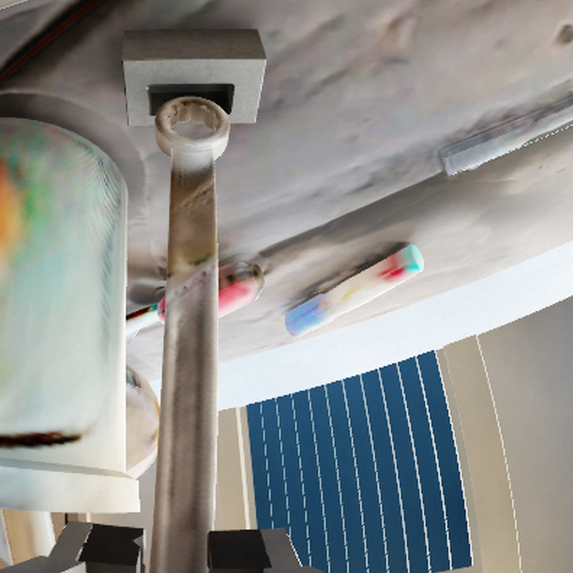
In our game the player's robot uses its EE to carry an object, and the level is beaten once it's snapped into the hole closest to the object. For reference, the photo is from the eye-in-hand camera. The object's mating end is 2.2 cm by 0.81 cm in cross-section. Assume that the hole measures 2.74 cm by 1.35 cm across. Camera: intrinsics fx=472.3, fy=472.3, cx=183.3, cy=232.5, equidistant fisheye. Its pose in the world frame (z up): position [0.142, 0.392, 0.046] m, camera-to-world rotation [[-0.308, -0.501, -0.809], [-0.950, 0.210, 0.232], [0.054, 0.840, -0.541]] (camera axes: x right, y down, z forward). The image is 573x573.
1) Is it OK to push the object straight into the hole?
No. Tilt the object's rear end 5 degrees to the right, pivoting on its leading end. Then slide it straight in.
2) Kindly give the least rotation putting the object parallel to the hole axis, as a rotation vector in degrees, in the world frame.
[5, -2, 0]
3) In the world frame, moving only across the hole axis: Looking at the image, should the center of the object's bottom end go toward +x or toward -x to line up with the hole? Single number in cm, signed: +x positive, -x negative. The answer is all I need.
-0.05
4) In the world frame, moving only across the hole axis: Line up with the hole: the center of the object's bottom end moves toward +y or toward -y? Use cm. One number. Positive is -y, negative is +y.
-0.02
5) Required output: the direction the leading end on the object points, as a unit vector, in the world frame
[-0.03, -0.08, -1.00]
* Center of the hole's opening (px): (190, 99)
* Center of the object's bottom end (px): (191, 104)
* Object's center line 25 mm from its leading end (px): (189, 164)
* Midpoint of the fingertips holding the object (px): (175, 555)
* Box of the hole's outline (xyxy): [146, 83, 235, 116]
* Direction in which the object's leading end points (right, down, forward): [0.03, -0.84, 0.54]
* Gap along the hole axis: 0.30 cm
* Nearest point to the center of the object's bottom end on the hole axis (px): (191, 106)
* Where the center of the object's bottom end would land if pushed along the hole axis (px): (190, 98)
